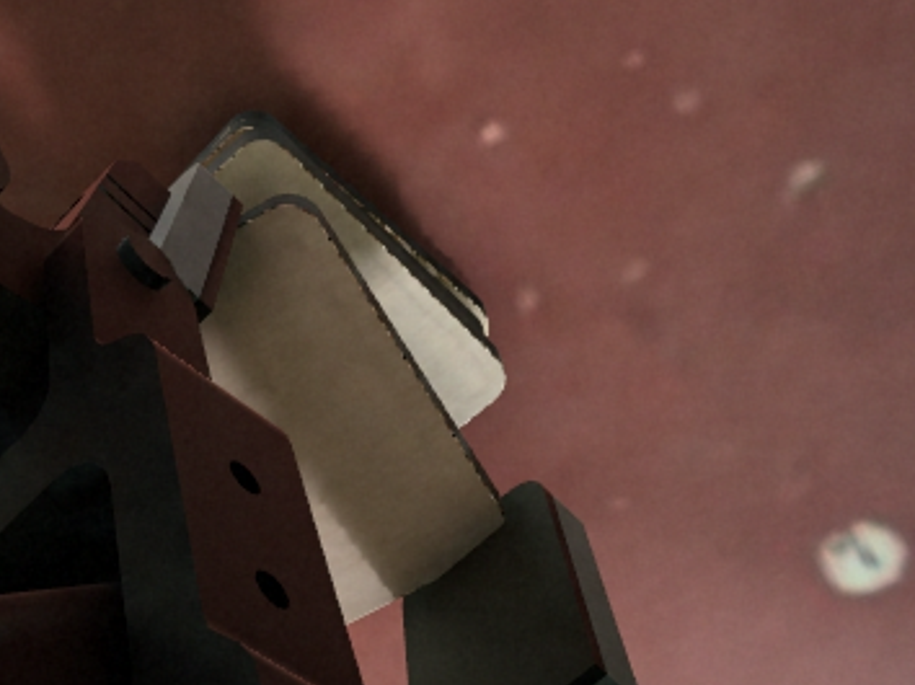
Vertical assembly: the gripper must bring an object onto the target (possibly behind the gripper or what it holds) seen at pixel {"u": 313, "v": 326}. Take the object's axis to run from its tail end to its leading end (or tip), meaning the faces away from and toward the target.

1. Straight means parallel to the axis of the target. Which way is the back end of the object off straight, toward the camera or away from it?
Toward the camera, by 3°.

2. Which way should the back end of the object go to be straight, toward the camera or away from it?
Away from the camera, by 3°.

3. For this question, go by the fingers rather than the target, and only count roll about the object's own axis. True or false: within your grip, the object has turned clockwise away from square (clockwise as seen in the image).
True

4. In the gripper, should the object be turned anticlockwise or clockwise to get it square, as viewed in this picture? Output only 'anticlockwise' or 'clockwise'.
anticlockwise

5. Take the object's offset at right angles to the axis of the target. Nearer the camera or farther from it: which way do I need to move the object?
Nearer the camera.

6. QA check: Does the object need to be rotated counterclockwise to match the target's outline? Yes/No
Yes

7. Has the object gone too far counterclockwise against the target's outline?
No
